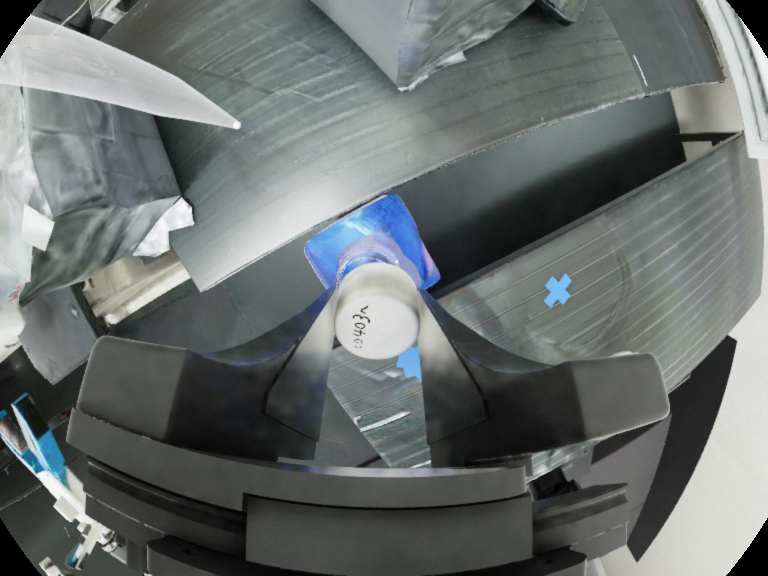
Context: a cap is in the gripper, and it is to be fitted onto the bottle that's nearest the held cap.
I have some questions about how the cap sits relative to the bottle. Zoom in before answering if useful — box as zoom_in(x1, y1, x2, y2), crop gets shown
zoom_in(300, 200, 450, 350)
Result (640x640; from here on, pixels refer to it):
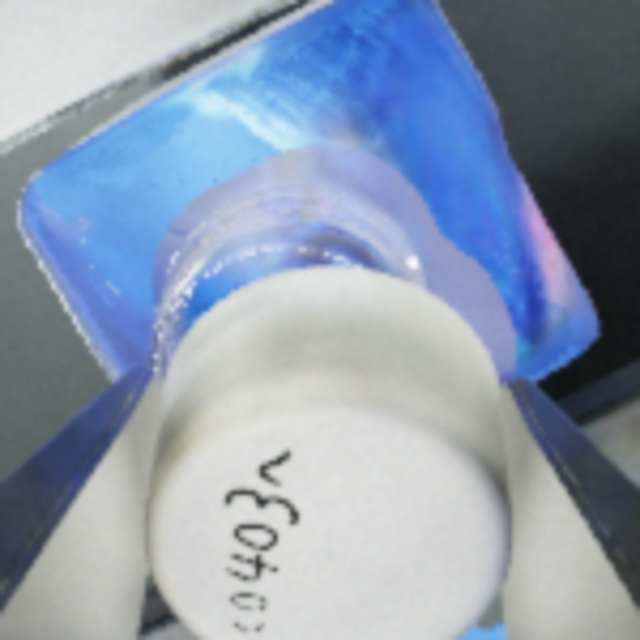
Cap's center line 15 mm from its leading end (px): (329, 493)
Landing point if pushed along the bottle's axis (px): (331, 402)
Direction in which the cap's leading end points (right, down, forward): [0.00, -0.53, 0.85]
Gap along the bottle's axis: 6 mm
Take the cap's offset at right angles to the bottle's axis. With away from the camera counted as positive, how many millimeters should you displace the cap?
-3 mm
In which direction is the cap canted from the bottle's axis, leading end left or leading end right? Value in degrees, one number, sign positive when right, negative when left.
1
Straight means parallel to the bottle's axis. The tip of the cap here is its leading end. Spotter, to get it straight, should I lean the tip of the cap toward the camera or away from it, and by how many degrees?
Away from the camera, 14°
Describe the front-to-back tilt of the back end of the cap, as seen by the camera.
Leaning away from the camera
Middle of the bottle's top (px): (283, 374)
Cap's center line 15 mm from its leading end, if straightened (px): (332, 463)
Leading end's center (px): (331, 417)
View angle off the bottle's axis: 18 degrees
